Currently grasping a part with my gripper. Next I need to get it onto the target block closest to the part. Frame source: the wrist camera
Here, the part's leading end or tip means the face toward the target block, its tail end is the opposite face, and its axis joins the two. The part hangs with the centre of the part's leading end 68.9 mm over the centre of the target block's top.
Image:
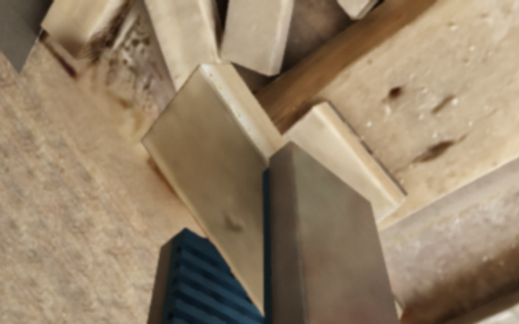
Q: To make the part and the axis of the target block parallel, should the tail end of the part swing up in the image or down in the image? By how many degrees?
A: Down, 4.5 degrees

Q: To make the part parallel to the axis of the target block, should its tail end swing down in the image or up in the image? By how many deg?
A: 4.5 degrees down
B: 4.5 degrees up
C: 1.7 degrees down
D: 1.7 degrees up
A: A

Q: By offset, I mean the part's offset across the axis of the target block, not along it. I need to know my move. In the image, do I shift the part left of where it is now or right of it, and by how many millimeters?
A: Left of it, 8.5 mm

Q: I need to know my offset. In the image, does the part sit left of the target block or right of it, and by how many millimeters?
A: Right of it, 8.5 mm

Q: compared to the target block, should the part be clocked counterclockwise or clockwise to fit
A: counterclockwise

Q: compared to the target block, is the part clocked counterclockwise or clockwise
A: clockwise

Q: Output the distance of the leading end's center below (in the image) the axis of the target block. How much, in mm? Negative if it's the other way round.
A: -15.4

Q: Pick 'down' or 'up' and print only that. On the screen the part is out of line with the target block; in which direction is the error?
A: up

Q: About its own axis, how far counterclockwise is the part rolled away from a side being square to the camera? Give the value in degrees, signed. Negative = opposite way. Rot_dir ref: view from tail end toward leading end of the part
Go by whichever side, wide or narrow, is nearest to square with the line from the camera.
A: 13.4

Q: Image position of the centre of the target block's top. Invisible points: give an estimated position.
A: [330, 177]

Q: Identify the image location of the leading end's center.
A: [265, 193]

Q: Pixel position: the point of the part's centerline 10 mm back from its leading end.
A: [243, 202]

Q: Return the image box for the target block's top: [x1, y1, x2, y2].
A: [265, 103, 400, 247]

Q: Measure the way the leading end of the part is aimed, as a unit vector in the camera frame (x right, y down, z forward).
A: [0.43, -0.24, 0.87]

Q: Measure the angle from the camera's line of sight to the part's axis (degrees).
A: 30.2 degrees

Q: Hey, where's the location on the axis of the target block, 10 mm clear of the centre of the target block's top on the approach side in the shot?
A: [320, 185]

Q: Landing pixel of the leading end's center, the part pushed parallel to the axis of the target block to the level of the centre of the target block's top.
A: [356, 134]

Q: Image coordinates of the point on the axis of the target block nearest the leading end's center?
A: [234, 251]
